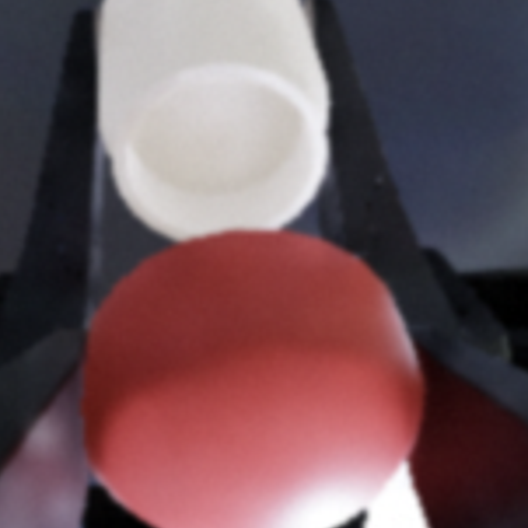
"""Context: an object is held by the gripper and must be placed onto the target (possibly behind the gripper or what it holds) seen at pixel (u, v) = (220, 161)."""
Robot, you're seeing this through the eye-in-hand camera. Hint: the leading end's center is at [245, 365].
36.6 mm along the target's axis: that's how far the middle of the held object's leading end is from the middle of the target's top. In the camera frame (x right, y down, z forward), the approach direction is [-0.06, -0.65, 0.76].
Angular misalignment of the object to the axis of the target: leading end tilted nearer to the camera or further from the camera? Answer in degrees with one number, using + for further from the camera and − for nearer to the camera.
6
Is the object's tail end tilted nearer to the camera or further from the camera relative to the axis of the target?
Nearer
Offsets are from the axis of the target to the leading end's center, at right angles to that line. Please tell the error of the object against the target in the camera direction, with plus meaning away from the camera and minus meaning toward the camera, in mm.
+8 mm
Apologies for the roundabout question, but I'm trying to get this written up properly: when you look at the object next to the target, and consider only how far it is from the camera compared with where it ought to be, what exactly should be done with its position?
Move it closer to the camera
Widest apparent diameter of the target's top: 215 px
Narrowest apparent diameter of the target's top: 178 px
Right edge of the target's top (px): [328, 147]
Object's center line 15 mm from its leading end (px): [257, 449]
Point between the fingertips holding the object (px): [229, 367]
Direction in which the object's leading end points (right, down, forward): [-0.06, -0.57, 0.82]
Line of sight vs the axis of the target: 33 degrees
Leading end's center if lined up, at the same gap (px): [242, 322]
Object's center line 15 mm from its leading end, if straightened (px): [257, 457]
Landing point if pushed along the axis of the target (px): [224, 201]
